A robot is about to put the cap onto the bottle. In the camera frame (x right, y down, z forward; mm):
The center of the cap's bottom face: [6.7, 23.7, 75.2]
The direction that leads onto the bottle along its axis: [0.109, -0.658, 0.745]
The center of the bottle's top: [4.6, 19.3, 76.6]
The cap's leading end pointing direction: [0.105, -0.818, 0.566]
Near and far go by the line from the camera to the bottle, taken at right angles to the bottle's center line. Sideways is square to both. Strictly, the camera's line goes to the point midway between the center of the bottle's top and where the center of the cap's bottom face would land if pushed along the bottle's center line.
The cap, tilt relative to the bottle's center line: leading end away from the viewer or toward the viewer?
toward

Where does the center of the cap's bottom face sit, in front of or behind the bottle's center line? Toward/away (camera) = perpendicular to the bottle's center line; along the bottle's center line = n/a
behind

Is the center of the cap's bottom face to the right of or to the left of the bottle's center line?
right
